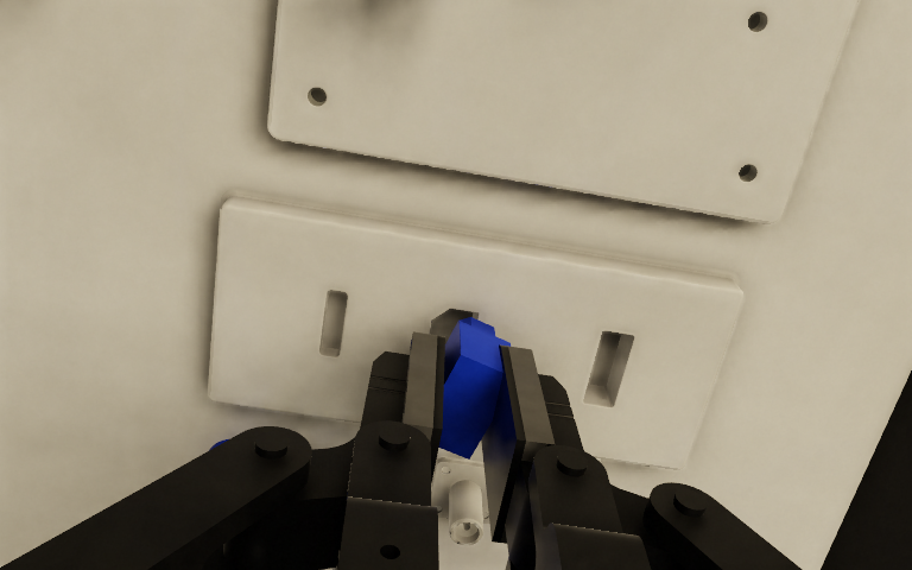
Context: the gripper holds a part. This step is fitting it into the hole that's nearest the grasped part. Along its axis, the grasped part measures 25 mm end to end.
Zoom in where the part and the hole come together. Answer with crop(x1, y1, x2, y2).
crop(360, 250, 540, 430)
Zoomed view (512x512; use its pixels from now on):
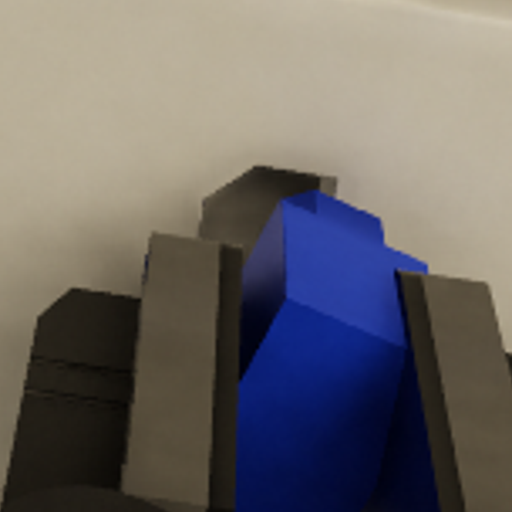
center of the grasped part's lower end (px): (290, 283)
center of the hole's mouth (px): (253, 272)
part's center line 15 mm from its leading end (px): (295, 377)
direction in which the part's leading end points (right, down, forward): [-0.02, -0.39, 0.92]
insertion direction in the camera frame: [-0.01, -0.40, 0.92]
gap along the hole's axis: 1.0 mm
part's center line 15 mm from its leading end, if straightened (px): (293, 379)
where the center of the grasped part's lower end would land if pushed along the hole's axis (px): (290, 277)
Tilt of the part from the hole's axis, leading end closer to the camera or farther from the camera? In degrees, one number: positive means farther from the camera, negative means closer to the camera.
0.7
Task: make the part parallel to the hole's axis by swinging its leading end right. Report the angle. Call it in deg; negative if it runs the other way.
0.7
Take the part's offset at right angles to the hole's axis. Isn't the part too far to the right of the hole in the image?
Yes
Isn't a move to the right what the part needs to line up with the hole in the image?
No
